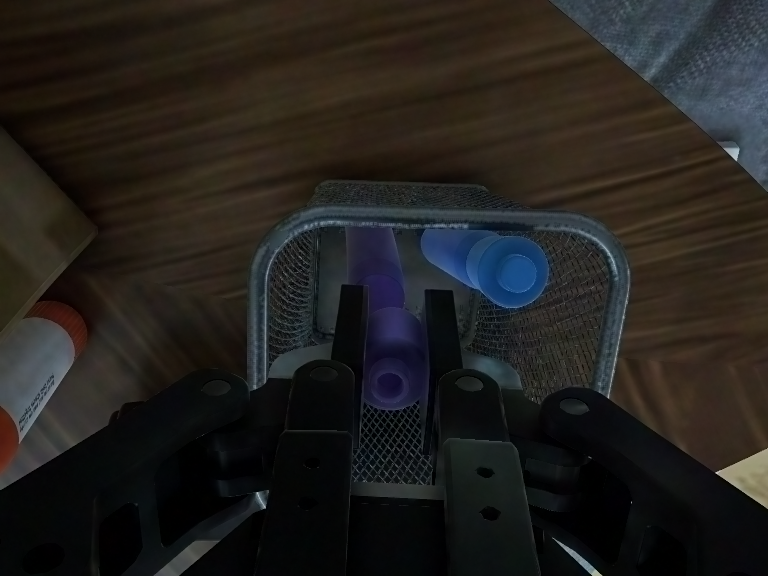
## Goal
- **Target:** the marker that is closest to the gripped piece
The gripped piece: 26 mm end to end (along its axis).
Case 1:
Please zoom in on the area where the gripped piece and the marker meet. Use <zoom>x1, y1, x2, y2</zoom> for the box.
<zoom>310, 250, 480, 420</zoom>
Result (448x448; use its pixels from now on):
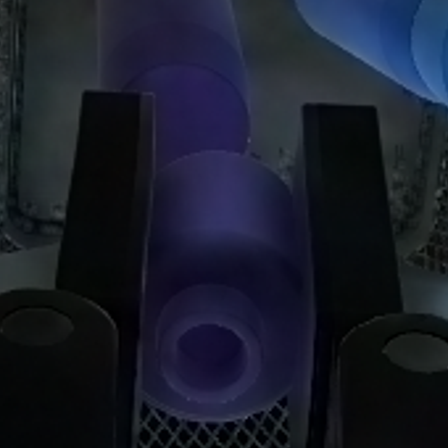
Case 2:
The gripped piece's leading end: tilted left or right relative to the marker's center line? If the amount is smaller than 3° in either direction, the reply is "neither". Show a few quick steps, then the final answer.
Leading end at [216, 225]
20 mm back along its center line: [213, 323]
If it were straight, that would be at [236, 319]
The difference has a component of 23.7 px left
At about 11.75 px/mm, that's 23.7 / 11.75 = 2.0 mm
Its back end leans asin(2.0 / 20) = 6° that way, so its leading end points right
=> Right
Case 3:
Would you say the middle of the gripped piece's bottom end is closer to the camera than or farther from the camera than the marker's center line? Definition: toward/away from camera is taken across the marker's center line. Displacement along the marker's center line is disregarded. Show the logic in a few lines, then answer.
Leading end at [216, 225], marker at [178, 131]
Gap along the axis ≈ 28.2 mm
Pushed straight on, it lands at [194, 118]
Its miss has a component of 9.9 px closer to the camera
Scale that way ≈ 8.72 px/mm
Offset = 9.9 / 8.72 = 1.1 mm
=> Closer
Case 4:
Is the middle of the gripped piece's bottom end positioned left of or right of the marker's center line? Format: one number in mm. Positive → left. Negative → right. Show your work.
Leading end at [216, 225], marker at [178, 131]
Gap along the axis ≈ 28.2 mm
Pushed straight on, it lands at [194, 118]
Its miss has a component of 18.1 px right
Scale that way ≈ 9.37 px/mm
Offset = 18.1 / 9.37 = 1.9 mm
=> -1.9
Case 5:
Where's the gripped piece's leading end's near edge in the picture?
[201, 148]
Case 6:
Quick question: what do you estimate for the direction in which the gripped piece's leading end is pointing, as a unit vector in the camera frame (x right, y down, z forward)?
[0.02, -0.36, 0.93]
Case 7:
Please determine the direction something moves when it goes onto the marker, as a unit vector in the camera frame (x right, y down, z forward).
[-0.08, -0.35, 0.93]
